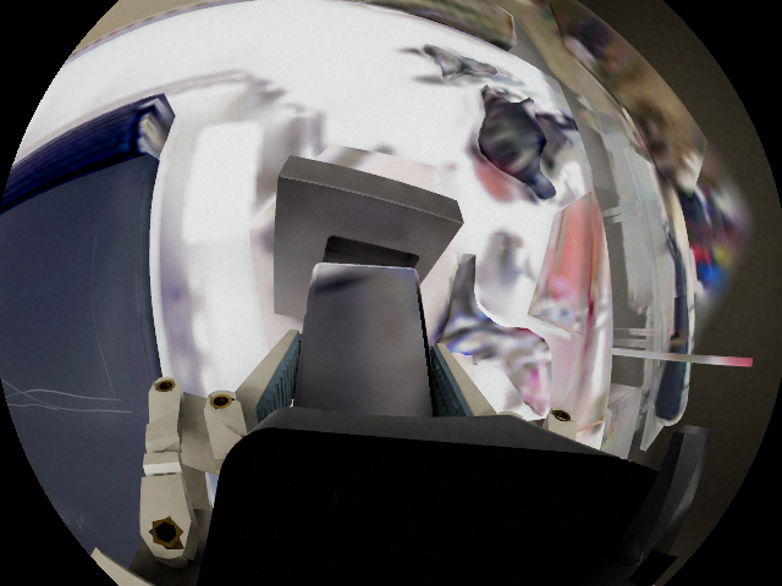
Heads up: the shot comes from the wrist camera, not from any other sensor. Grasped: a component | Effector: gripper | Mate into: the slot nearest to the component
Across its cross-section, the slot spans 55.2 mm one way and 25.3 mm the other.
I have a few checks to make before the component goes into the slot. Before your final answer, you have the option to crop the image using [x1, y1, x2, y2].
[220, 150, 560, 490]
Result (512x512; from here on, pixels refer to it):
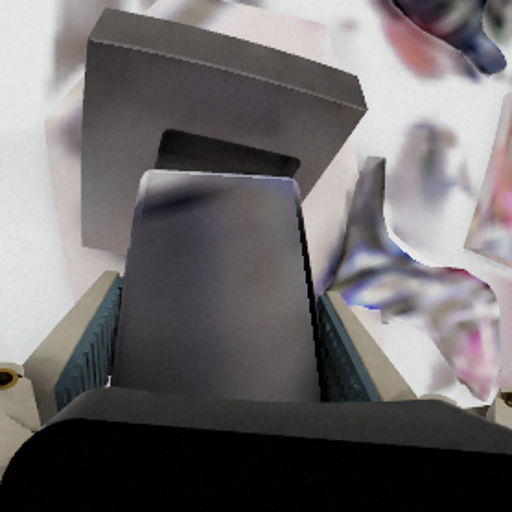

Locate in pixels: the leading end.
(218, 194)

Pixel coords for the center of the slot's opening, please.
(226, 165)

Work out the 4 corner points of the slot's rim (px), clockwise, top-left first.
(163, 127), (303, 159), (279, 197), (153, 171)

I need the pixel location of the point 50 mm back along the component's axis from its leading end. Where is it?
(217, 321)

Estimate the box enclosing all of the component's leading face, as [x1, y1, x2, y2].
[144, 167, 296, 218]

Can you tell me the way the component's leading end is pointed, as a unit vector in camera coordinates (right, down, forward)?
[-0.05, -0.76, 0.64]

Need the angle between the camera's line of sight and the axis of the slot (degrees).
47°

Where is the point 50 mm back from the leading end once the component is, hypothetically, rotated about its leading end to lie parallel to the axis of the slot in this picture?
(213, 326)

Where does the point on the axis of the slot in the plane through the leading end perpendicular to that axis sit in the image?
(225, 200)

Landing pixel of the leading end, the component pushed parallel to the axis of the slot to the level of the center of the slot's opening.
(220, 158)

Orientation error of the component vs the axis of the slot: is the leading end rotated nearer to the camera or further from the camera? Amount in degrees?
further, 5°

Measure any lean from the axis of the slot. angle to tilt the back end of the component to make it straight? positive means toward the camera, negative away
-5°

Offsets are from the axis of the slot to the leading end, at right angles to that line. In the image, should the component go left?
No

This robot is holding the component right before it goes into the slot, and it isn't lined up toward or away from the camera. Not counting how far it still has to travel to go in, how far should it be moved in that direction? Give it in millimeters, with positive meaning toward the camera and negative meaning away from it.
-3.6 mm

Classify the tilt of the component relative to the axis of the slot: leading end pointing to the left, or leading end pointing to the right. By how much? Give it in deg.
left, 1°

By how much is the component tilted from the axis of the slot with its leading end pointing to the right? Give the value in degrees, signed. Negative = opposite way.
-1

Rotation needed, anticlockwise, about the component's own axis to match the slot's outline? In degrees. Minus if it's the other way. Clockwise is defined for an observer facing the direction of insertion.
-12

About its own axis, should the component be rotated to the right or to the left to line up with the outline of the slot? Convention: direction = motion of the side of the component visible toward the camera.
right
